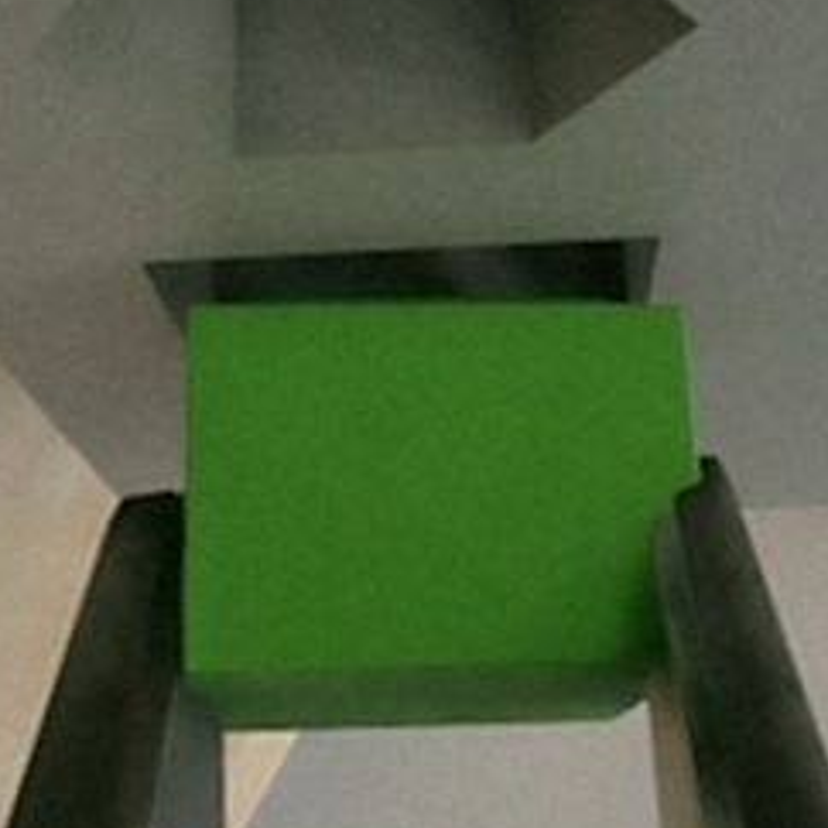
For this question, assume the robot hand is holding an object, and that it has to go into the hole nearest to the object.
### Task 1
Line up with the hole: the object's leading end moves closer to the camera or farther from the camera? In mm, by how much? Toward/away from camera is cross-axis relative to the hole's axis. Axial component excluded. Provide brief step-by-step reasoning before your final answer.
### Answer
Leading end at (413, 353), hole at (413, 324)
Gap along the axis ≈ 2.6 mm
Pushed straight in, it lands at (412, 318)
Its miss has a component of 6.8 px closer to the camera
Scale that way ≈ 4.14 px/mm
Offset = 6.8 / 4.14 = 1.6 mm
Final answer: Farther, 1.6 mm
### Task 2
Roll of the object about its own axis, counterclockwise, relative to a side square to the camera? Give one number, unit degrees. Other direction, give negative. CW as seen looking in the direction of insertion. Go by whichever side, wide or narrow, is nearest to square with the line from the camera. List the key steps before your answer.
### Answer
Across its leading end, its midline runs from (225, 354) to (596, 352)
Square to the camera, that would run from (226, 361) to (599, 346)
So it's rolled about 6° clockwise
Final answer: -6
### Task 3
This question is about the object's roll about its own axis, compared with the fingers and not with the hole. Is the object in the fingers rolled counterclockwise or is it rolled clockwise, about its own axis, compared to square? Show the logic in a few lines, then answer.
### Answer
Across its leading end, its midline runs from (225, 354) to (596, 352)
Square in the fingers, that would run from (227, 363) to (599, 343)
So it's rolled about 9° clockwise
Final answer: Clockwise
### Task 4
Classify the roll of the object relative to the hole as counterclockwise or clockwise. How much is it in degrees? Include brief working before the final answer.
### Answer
Across its leading end, its midline runs from (225, 354) to (596, 352)
Matched to the hole, that would run from (227, 363) to (599, 344)
So it's rolled about 9° clockwise
Final answer: Clockwise, 9°
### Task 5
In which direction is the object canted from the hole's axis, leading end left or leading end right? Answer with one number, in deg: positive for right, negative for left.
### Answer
0
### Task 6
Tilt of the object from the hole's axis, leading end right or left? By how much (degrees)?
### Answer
0°
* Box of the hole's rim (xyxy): [139, 235, 661, 396]
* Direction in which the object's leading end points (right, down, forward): [-0.04, -0.93, 0.38]
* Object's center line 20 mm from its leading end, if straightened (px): (423, 642)
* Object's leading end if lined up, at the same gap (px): (414, 360)
